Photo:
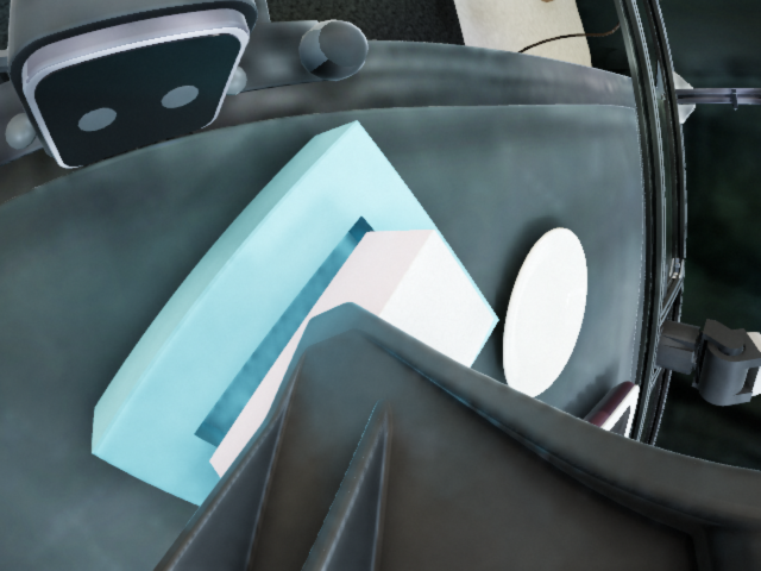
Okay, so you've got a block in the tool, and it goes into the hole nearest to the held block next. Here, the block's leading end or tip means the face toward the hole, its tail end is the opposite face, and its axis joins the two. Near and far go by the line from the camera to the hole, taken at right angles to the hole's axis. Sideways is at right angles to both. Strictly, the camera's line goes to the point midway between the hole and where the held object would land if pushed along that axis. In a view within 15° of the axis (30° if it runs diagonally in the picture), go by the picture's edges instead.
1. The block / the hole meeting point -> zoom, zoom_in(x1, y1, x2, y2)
zoom_in(100, 121, 550, 571)
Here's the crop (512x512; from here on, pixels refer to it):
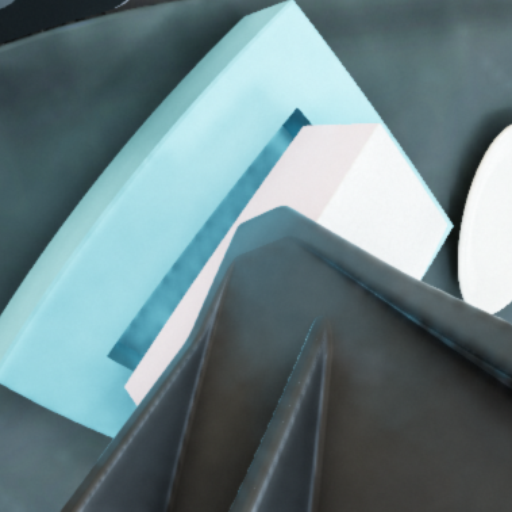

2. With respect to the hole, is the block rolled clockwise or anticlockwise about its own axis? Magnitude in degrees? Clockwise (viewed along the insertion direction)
clockwise, 0.5 deg

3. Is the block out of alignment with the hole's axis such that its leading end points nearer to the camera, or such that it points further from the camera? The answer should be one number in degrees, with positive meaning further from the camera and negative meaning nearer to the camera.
-0.8

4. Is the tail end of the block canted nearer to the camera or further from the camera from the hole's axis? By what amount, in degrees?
further, 0.8 deg

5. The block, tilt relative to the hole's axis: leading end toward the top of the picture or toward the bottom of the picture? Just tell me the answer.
down

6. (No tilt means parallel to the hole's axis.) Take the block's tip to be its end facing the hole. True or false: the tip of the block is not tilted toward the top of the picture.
True

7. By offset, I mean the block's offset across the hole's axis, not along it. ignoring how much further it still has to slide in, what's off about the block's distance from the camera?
it's too far

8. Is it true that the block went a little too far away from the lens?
Yes

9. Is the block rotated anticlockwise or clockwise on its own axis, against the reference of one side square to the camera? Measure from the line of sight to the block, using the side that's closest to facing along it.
clockwise

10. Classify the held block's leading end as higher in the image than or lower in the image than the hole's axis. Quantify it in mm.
lower, 2.1 mm

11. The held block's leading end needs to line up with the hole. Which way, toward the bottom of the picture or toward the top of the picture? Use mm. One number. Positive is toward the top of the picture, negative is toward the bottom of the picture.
+2.1

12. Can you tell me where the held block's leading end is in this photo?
[267, 290]

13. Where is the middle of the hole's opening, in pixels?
[255, 271]

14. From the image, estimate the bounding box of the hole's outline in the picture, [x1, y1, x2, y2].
[106, 106, 374, 413]

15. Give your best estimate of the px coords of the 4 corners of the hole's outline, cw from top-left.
[297, 106], [374, 199], [221, 413], [106, 356]

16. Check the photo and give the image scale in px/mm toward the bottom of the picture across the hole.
4.2

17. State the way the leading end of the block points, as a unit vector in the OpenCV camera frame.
[-0.65, -0.08, 0.75]

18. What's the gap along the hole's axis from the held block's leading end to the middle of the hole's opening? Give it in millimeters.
5.2 mm

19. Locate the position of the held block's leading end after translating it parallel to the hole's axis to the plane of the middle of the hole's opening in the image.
[256, 282]
